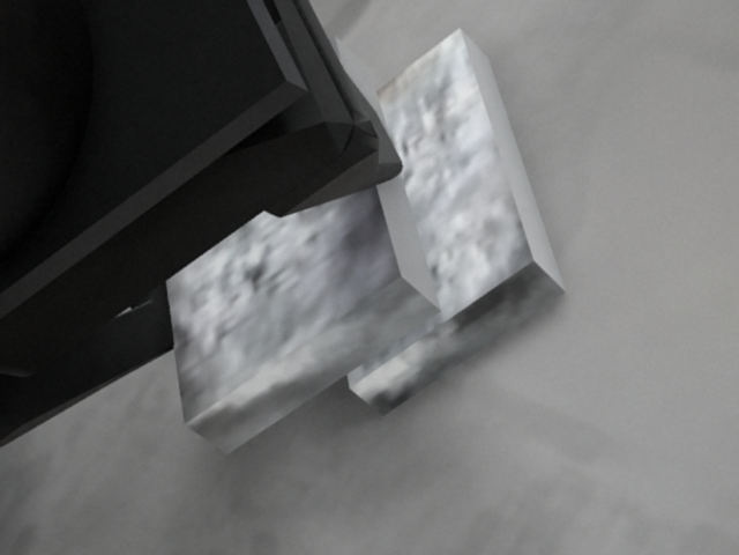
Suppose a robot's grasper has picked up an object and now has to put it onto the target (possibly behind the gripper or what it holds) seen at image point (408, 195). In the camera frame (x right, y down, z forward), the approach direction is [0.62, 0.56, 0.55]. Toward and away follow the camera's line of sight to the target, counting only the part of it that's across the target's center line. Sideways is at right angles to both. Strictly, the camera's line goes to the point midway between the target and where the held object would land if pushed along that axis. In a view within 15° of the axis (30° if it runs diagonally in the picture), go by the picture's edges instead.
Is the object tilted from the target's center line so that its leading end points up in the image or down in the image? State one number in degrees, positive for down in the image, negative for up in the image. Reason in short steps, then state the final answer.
Leading end at [302, 252]
10 mm back along its center line: [270, 225]
If it were straight, that would be at [269, 223]
The difference has a component of 0.9 px down in the image
At about 5.16 px/mm, that's 0.9 / 5.16 = 0.2 mm
Its tail end leans asin(0.2 / 10) = 1° that way, so its leading end points up in the image
Answer: -1
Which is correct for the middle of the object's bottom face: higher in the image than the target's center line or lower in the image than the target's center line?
Lower
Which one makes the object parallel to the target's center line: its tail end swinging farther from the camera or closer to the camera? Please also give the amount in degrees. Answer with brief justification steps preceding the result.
Leading end at [302, 252]
10 mm back along its center line: [270, 225]
If it were straight, that would be at [269, 223]
The difference has a component of 2.3 px closer to the camera
At about 2.56 px/mm, that's 2.3 / 2.56 = 0.9 mm
Its tail end leans asin(0.9 / 10) = 5° that way, so its leading end points farther from the camera
Answer: Farther, 5°
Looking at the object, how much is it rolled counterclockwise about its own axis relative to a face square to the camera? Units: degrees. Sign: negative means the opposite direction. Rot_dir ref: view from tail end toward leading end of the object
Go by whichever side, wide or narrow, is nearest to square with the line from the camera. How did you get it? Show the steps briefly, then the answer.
Across its leading end, its midline runs from [205, 320] to [403, 181]
Square to the camera, that would run from [220, 350] to [384, 154]
So it's rolled about 24° clockwise
Answer: -24
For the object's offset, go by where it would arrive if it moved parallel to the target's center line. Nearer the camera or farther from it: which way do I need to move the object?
Nearer the camera.
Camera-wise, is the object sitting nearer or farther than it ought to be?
farther
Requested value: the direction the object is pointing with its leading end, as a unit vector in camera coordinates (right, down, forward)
[0.60, 0.51, 0.62]
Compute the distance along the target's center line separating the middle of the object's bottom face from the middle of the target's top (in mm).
7.8 mm
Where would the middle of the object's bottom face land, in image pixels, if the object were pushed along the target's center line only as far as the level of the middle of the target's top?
[327, 274]
